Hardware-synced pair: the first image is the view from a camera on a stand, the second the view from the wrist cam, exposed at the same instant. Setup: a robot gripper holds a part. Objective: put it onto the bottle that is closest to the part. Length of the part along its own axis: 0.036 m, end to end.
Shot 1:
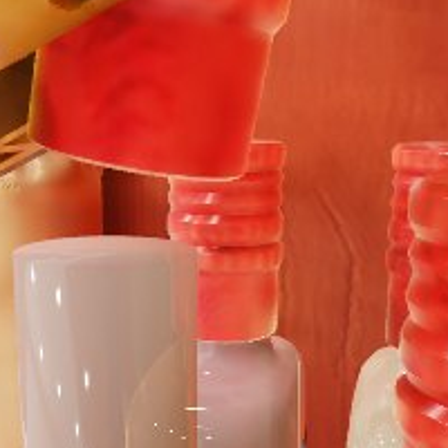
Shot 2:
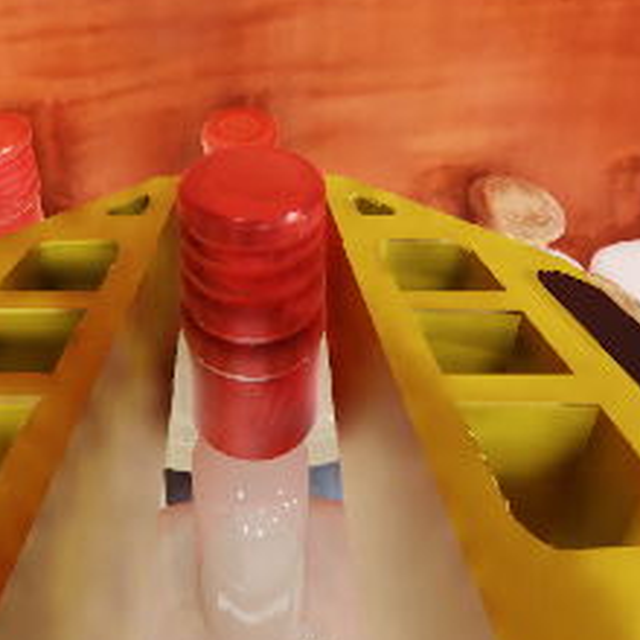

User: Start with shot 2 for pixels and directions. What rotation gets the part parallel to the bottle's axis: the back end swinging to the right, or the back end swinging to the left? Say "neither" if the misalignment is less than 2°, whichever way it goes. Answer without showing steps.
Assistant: neither
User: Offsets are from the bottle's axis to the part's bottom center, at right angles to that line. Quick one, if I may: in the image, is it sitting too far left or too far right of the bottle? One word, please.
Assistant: right
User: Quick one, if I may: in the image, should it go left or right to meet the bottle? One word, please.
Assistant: left
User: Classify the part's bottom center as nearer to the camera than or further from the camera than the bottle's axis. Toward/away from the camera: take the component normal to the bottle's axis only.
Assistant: Further
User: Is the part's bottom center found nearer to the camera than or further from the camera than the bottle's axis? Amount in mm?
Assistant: 3.7 mm further
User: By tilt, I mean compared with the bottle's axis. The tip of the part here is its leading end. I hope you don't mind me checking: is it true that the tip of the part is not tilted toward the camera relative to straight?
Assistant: No
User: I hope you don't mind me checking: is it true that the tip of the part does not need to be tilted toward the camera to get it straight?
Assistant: Yes
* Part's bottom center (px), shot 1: (136, 158)
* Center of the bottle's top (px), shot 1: (106, 249)
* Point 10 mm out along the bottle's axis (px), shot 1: (103, 147)
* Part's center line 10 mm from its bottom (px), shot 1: (154, 49)
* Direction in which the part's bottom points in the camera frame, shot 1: [-0.18, 0.94, 0.30]
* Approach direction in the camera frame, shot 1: [0.00, 0.97, 0.25]
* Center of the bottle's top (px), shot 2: (250, 460)
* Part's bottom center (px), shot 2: (254, 394)
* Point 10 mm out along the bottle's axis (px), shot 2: (249, 417)
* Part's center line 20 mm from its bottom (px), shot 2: (252, 278)
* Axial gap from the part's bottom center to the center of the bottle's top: 9.1 mm
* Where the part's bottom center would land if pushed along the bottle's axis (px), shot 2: (255, 433)
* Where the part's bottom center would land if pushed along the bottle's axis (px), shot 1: (138, 252)
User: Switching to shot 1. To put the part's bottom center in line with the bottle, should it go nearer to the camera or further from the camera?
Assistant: Further
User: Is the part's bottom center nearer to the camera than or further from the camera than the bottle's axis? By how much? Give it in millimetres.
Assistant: 2.1 mm nearer
